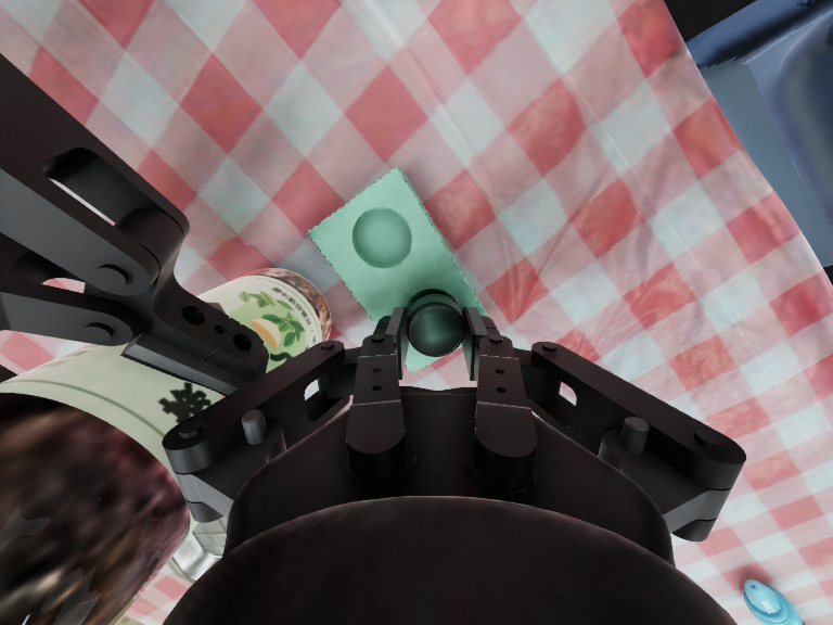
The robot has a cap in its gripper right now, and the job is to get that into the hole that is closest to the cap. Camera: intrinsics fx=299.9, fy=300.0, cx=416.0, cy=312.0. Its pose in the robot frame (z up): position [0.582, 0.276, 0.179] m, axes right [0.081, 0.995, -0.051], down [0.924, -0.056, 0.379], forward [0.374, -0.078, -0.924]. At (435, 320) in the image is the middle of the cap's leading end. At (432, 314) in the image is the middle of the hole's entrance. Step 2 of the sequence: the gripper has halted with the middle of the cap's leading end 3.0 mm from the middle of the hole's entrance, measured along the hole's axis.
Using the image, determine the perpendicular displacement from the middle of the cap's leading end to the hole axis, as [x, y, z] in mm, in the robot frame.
[-2.0, -1.6, 0.0]

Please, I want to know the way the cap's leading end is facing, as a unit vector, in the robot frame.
[0.09, -0.01, -1.00]

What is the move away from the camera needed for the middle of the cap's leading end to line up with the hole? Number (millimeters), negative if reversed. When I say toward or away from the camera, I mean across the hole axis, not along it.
-1.9

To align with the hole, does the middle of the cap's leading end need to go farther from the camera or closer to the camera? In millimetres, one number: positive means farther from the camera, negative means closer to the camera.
-1.9

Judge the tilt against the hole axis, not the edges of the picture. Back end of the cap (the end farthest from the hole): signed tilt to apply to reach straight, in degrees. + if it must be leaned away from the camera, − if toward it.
5°

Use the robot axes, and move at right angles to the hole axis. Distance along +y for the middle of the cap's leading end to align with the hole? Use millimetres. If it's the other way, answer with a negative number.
-1.6
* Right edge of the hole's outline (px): (459, 314)
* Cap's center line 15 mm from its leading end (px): (435, 329)
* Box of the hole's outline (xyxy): [404, 288, 459, 339]
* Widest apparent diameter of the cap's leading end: 54 px
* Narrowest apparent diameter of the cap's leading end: 51 px
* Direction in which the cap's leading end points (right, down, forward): [0.05, -0.30, 0.95]
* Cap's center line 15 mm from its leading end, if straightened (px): (435, 332)
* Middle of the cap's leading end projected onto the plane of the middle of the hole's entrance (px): (435, 318)
